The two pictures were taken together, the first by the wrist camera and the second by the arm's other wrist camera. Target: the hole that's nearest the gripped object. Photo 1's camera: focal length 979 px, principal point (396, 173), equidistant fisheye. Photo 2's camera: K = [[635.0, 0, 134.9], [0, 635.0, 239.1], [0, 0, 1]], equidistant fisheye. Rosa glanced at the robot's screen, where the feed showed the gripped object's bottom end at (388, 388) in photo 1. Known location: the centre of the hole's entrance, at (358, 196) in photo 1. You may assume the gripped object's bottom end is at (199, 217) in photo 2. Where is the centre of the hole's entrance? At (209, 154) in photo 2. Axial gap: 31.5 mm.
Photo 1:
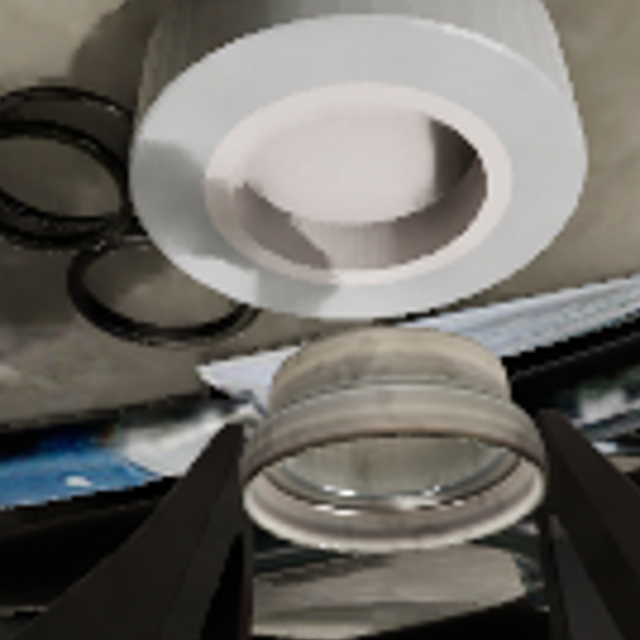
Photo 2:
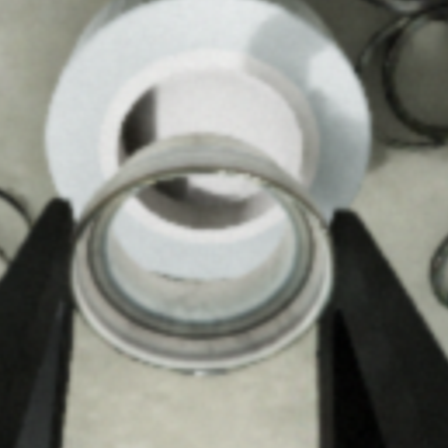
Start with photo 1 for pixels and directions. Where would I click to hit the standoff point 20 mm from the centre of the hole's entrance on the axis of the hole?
(364, 303)
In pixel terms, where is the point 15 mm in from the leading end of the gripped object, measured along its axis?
(393, 484)
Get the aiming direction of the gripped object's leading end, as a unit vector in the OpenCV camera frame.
[-0.05, -0.75, 0.66]
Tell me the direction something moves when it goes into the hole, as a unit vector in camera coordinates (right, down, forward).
[-0.06, -0.75, 0.65]
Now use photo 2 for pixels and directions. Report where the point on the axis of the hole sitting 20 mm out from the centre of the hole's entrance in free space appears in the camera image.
(212, 205)
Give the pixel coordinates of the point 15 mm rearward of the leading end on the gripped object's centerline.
(201, 274)
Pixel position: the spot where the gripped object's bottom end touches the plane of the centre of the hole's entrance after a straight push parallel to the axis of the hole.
(198, 134)
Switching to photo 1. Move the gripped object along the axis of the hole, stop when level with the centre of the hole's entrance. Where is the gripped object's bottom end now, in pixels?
(376, 215)
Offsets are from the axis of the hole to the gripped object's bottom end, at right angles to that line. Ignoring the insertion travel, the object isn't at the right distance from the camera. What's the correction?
Bring it closer to the camera.
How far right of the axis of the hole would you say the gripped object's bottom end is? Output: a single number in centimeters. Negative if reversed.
0.3
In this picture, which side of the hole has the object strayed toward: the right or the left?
It has strayed toward the right.
